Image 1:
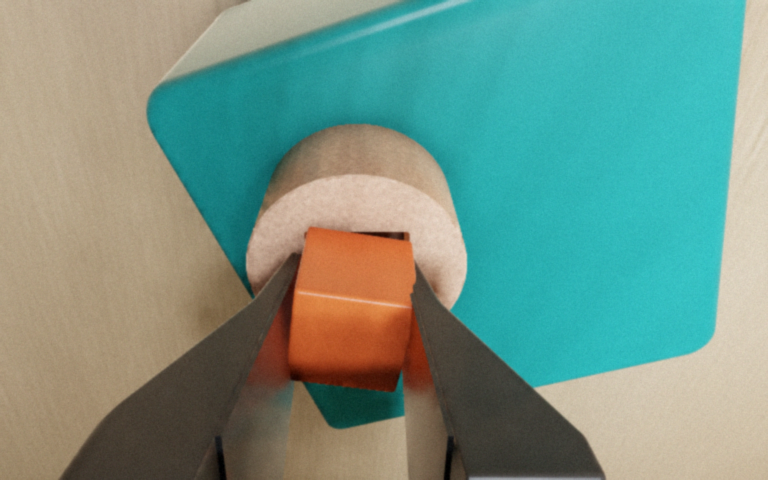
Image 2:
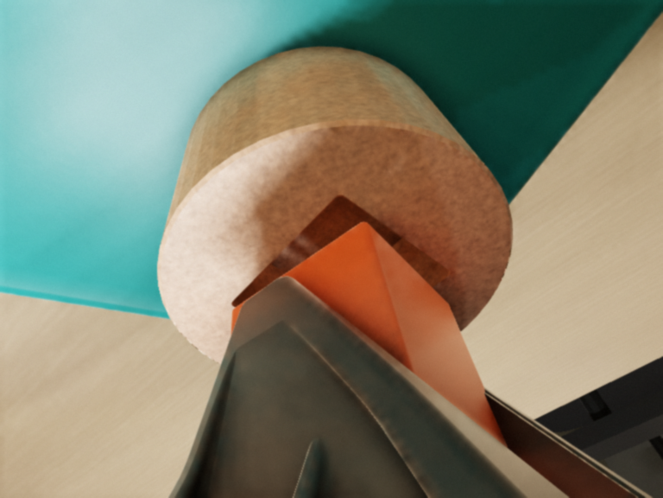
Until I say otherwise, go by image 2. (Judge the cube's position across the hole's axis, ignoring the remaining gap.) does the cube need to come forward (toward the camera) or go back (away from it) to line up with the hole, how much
forward, 2 mm
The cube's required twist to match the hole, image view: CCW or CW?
CCW
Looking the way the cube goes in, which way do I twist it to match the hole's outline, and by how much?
Counterclockwise, 9.4°
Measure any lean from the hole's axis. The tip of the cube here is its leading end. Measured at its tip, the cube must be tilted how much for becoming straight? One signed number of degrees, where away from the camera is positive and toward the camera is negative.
+1.9°
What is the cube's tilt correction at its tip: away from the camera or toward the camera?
The tip needs 1.9° away from the camera.
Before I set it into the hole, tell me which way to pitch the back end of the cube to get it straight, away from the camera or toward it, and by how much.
Toward the camera by 1.9°
